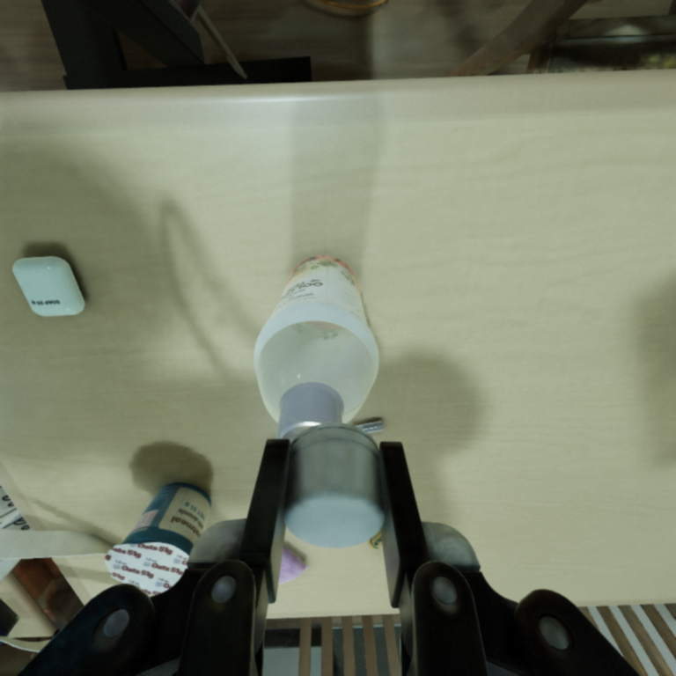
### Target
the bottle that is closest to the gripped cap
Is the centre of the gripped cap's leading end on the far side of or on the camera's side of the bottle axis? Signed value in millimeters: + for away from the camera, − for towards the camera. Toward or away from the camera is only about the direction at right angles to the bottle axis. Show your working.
Leading end at (333, 453), bottle at (309, 449)
Gap along the axis ≈ 3.6 mm
Pushed straight on, it lands at (333, 445)
Its miss has a component of 4.0 px towards the camera
Scale that way ≈ 2.1 px/mm
Offset = 4.0 / 2.1 = 1.9 mm
Answer: -1.9
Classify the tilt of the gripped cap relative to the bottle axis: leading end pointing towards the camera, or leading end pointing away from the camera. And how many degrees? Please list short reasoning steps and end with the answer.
If it were straight, the gripped cap would be seen about 45° from end-on
It's seen about 52° from end-on
Its back end leans 52 - 45 = 7° away from the camera, so its leading end points towards the camera
Answer: 7 degrees towards
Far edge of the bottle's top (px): (309, 474)
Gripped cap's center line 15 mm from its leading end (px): (332, 493)
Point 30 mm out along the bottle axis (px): (302, 530)
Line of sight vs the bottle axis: 45 degrees
